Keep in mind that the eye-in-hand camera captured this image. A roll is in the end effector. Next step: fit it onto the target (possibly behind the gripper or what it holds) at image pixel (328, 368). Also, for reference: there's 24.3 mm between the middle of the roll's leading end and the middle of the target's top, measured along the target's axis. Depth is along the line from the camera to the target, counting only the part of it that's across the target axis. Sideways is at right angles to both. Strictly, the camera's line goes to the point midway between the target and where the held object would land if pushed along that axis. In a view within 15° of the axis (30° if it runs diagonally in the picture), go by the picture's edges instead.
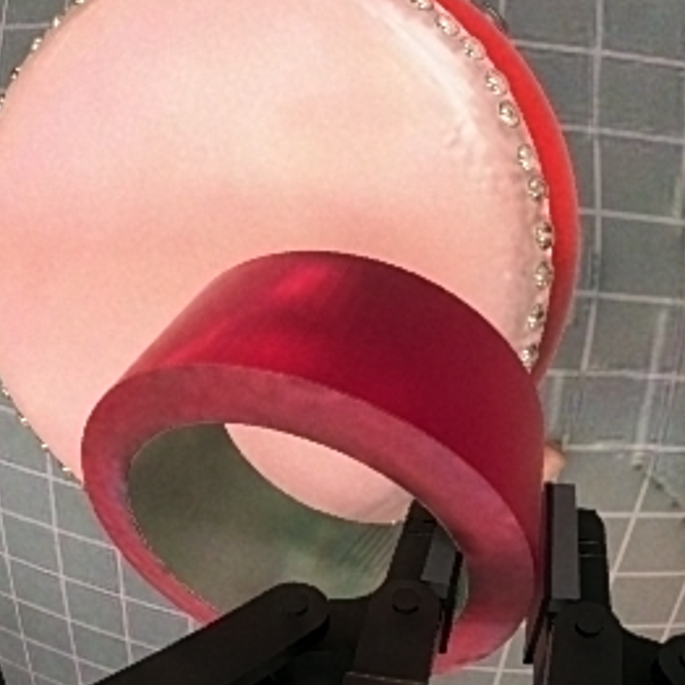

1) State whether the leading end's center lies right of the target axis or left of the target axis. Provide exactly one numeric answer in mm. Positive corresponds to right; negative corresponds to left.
12.7

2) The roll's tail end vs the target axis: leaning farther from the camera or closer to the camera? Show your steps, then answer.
Leading end at (346, 425)
30 mm back along its center line: (310, 507)
If it were straight, that would be at (321, 473)
The difference has a component of 39.2 px farther from the camera
At about 3.76 px/mm, that's 39.2 / 3.76 = 10.4 mm
Its tail end leans asin(10.4 / 30) = 20° that way, so its leading end points closer to the camera
Answer: farther

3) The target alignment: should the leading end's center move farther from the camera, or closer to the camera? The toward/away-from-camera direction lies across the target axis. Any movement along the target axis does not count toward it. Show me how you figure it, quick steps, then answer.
Leading end at (346, 425), target at (328, 368)
Gap along the axis ≈ 24.3 mm
Pushed straight on, it lands at (361, 396)
Its miss has a component of 7.5 px farther from the camera
Scale that way ≈ 3.12 px/mm
Offset = 7.5 / 3.12 = 2.4 mm
Answer: closer

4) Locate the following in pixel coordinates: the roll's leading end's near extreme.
(445, 285)

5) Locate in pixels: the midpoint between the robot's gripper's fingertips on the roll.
(505, 527)

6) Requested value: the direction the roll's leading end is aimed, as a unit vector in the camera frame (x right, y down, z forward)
[0.22, -0.40, 0.89]

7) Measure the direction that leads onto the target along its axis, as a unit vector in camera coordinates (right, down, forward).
[0.11, -0.07, 0.99]

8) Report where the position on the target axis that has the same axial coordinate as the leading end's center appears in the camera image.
(309, 393)

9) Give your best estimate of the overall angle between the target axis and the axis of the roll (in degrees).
21°
